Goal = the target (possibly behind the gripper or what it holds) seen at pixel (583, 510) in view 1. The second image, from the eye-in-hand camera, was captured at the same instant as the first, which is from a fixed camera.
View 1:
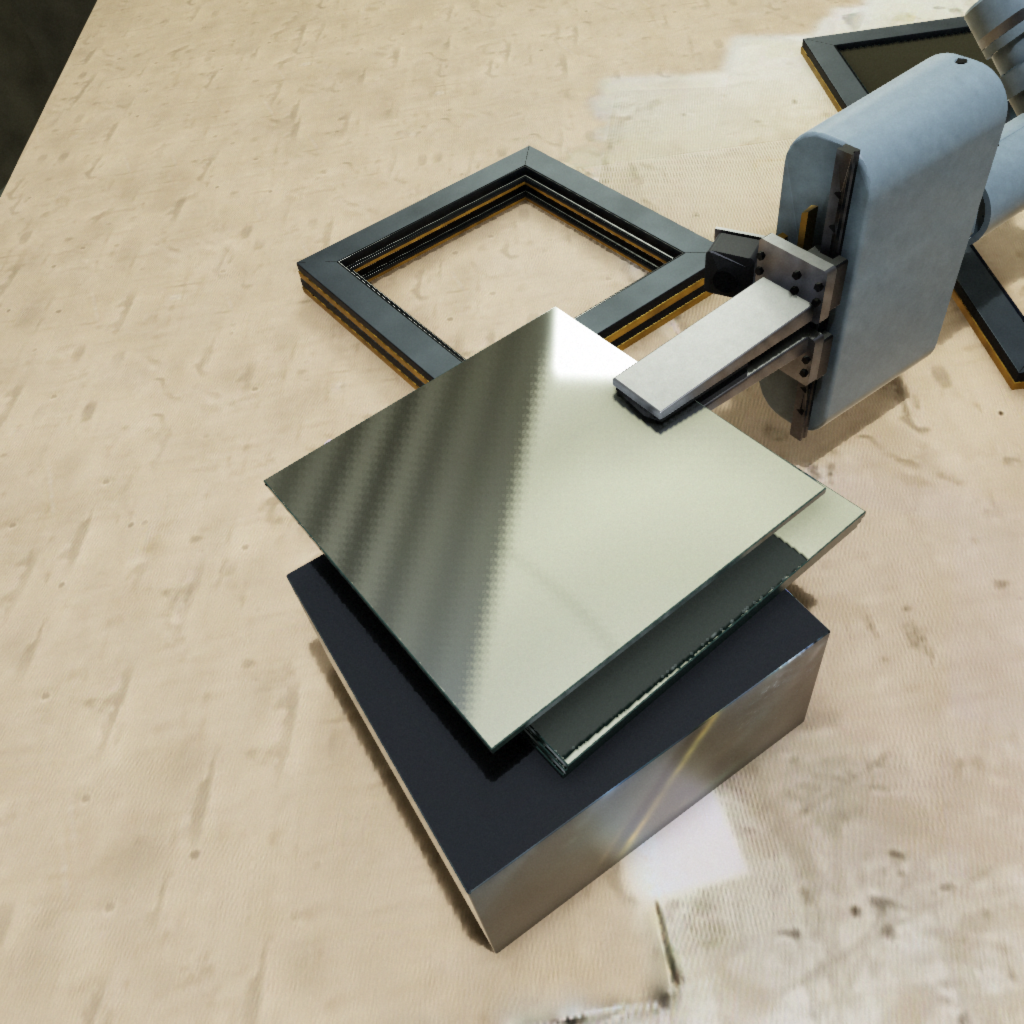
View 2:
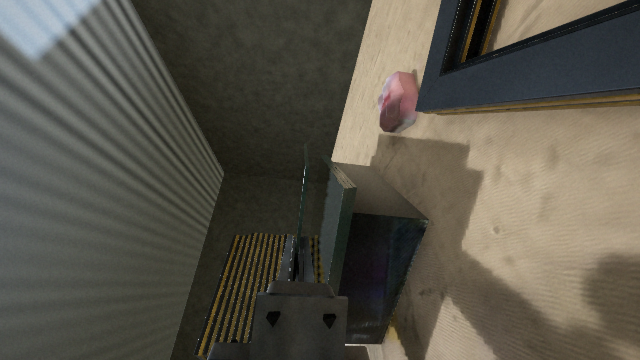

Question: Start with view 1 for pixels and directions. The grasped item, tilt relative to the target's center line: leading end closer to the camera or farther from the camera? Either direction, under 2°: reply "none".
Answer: none
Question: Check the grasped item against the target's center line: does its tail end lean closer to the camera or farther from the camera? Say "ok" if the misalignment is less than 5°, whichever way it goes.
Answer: ok
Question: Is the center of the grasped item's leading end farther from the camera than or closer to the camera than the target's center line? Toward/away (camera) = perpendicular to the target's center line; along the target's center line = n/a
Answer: Closer
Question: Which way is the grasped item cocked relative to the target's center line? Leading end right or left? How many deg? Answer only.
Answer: 0°
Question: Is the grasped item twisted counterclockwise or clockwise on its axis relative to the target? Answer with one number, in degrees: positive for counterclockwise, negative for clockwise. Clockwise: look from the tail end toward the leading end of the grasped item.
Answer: -1
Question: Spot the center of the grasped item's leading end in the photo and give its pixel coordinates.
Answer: (530,488)
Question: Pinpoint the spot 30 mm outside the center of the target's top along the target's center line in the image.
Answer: (579,461)
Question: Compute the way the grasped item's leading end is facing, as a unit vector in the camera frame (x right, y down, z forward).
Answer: [0.12, 0.64, 0.76]
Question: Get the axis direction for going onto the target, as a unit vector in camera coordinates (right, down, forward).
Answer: [0.11, 0.64, 0.76]
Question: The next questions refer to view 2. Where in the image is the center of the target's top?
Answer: (317,238)
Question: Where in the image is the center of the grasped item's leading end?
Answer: (299,221)
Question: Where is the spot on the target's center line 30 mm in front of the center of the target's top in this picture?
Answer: (288,236)
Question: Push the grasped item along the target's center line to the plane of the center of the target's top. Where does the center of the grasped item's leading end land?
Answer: (317,222)
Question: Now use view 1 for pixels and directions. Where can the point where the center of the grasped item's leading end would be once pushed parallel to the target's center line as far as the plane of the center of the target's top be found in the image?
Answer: (535,521)
